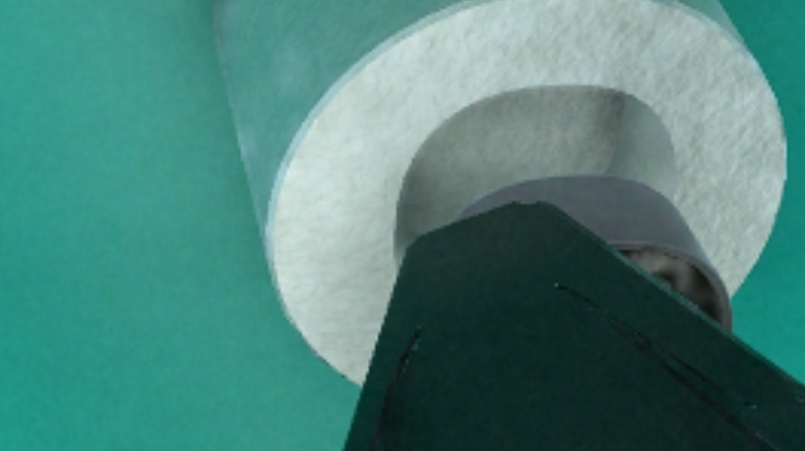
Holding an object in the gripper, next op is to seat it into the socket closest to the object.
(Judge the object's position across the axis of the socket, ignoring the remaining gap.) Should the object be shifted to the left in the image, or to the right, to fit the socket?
It should be shifted to the right.
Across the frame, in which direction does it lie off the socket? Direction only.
left
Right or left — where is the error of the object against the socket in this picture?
Left
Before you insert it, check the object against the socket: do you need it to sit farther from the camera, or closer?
Farther
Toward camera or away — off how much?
1.7 mm toward the camera.
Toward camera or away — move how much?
1.7 mm away from the camera.
